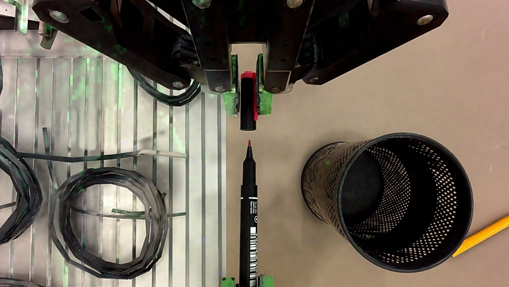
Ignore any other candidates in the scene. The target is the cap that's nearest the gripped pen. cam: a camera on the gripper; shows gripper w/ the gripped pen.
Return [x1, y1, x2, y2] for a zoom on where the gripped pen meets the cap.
[220, 100, 320, 200]
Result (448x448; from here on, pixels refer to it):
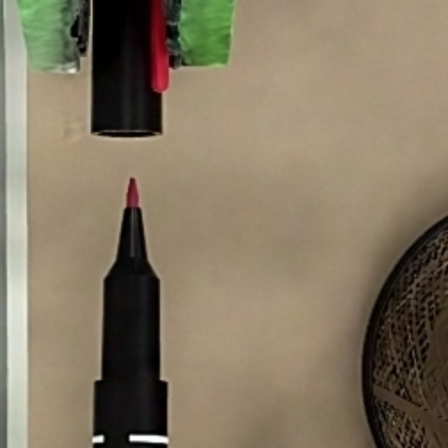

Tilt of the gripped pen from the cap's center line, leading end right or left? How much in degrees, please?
0 degrees

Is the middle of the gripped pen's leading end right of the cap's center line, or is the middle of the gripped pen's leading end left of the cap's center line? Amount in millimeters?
Right, 1 mm

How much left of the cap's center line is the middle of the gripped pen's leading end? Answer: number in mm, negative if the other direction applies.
-1

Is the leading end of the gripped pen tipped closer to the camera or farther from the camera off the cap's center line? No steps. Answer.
Farther

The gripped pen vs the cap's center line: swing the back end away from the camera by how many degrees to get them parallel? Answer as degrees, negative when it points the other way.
14

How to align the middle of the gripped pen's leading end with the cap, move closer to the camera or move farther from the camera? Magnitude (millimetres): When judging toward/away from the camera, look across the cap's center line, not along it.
Can't tell exactly from this view: somewhere between 13 mm closer and 2 mm closer. A closer look or another angle would help.

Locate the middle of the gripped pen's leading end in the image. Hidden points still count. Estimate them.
[132, 177]

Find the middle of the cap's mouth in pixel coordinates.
[126, 134]

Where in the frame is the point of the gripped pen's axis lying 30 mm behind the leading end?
[130, 375]

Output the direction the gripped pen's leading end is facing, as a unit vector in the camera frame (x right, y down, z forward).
[0.00, -0.96, 0.28]

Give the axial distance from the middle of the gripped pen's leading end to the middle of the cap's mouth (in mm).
6 mm

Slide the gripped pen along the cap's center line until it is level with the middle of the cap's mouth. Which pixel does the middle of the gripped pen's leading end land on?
[132, 136]

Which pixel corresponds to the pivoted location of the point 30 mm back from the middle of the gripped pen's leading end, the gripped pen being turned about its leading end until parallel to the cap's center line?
[132, 375]
